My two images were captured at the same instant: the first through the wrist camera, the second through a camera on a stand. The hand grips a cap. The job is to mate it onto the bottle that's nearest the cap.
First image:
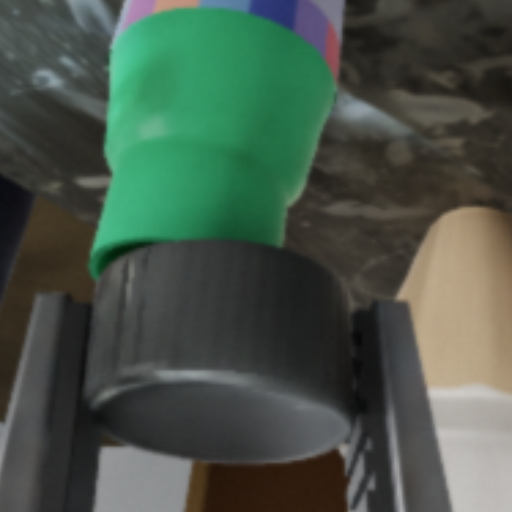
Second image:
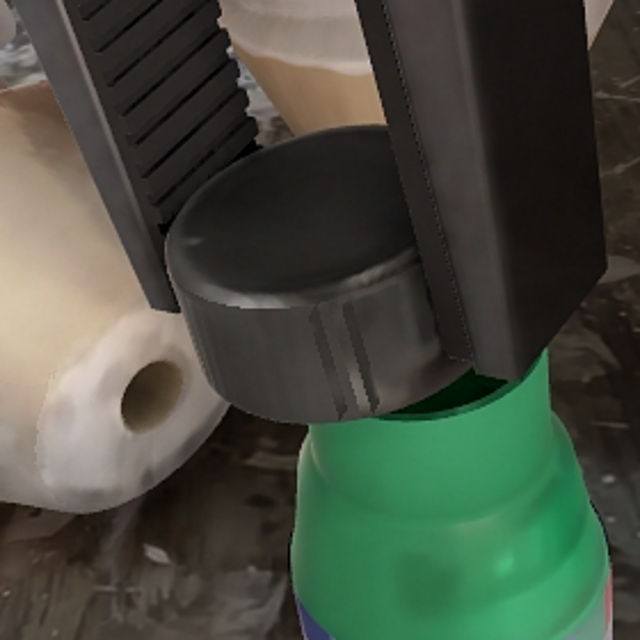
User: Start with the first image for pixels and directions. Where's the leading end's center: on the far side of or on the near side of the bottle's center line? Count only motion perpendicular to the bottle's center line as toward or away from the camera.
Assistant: Near side
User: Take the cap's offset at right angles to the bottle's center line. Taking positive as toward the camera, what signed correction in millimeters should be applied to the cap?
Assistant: -4 mm
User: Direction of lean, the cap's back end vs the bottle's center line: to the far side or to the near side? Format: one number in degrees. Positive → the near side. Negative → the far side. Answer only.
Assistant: +1
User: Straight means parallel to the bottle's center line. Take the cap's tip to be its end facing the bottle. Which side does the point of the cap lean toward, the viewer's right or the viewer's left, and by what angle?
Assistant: The viewer's left, 6°
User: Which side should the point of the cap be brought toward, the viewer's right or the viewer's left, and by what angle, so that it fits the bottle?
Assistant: The viewer's right, 6°
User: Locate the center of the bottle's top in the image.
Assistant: [181, 284]
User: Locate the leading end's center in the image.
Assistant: [222, 298]
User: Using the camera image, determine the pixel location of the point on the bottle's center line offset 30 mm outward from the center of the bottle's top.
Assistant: [138, 506]
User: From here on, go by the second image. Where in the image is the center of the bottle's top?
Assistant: [416, 338]
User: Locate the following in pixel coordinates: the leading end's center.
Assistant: [347, 324]
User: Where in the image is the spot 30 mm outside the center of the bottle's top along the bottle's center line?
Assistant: [389, 125]
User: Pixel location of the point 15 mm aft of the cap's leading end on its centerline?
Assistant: [317, 222]
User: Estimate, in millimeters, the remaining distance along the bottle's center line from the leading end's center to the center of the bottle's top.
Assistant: 3 mm
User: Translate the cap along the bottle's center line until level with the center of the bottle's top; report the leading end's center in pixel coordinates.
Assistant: [350, 342]
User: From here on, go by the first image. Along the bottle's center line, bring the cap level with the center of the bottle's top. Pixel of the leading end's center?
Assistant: [225, 280]
